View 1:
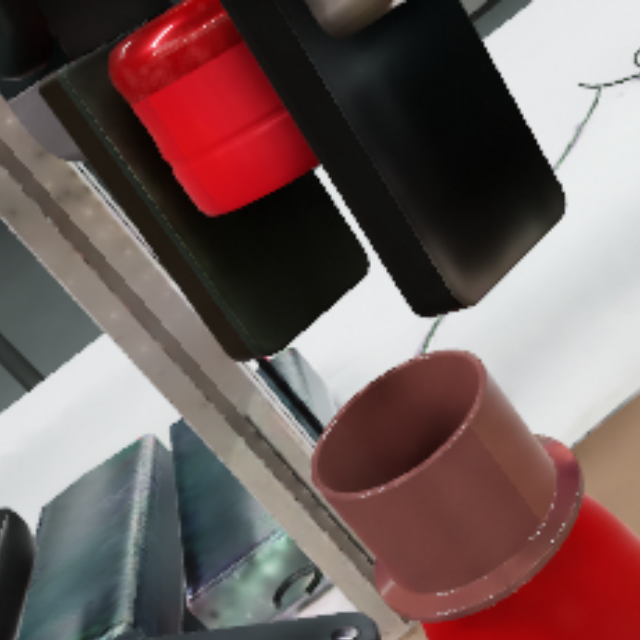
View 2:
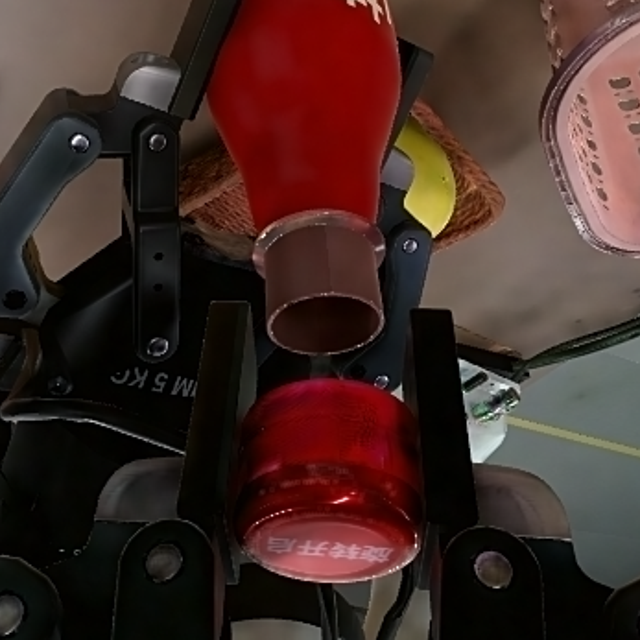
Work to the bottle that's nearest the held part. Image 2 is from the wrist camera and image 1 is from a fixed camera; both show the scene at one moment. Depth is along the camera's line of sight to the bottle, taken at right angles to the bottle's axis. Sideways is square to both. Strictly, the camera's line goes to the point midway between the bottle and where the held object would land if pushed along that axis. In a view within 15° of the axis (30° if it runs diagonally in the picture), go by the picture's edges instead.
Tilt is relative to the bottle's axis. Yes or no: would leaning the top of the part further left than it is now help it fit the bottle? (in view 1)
yes

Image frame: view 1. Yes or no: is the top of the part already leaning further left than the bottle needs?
no

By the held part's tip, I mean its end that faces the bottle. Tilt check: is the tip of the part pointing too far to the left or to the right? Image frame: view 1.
left

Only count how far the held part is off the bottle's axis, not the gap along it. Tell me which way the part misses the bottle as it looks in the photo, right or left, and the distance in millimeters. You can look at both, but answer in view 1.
Right, 10.7 millimeters

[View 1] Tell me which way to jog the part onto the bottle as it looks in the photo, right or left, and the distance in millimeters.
Left, 10.7 millimeters

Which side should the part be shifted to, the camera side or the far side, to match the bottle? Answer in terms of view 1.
The camera side, 10.6 mm.

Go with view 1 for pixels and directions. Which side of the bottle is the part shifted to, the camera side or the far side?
The far side, 10.6 mm.

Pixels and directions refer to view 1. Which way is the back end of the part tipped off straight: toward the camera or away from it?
The back end is tipped away from the camera.
